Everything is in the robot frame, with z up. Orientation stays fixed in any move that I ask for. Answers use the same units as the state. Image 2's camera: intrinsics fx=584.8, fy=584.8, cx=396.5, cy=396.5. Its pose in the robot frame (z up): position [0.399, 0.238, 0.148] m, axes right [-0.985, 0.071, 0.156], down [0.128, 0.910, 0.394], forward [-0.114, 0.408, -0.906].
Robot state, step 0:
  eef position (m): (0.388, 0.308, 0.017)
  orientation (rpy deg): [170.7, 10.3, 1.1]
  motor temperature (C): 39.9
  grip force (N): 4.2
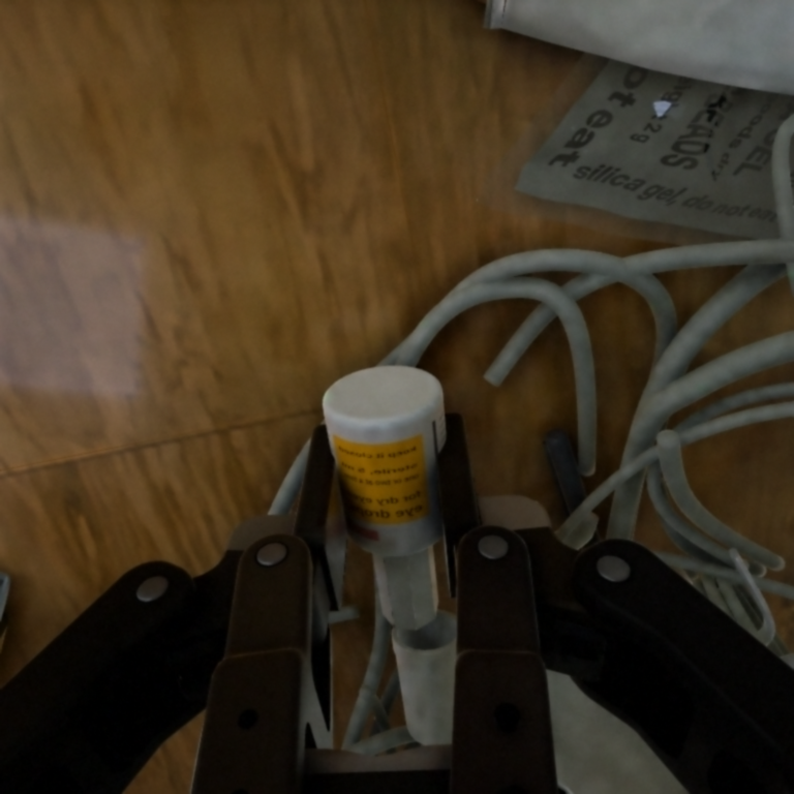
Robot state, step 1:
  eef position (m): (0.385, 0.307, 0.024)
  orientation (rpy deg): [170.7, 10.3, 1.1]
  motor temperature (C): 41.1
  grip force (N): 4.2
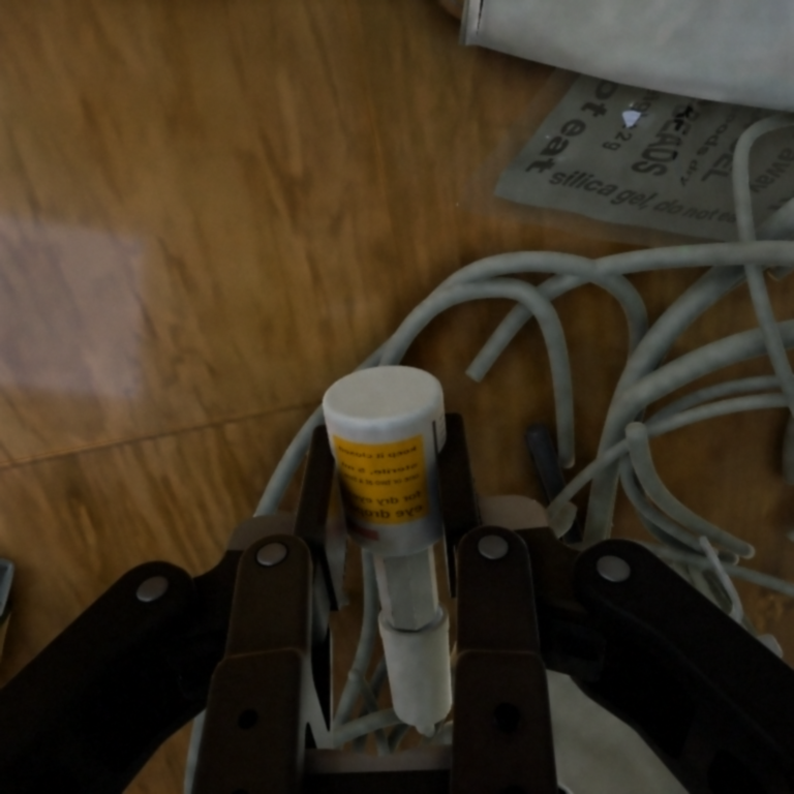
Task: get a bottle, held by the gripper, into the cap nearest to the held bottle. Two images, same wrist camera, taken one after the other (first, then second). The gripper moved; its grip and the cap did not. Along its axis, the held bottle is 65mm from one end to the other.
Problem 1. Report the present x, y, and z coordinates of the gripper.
(0.385, 0.307, 0.024)

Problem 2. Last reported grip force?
4.2 N
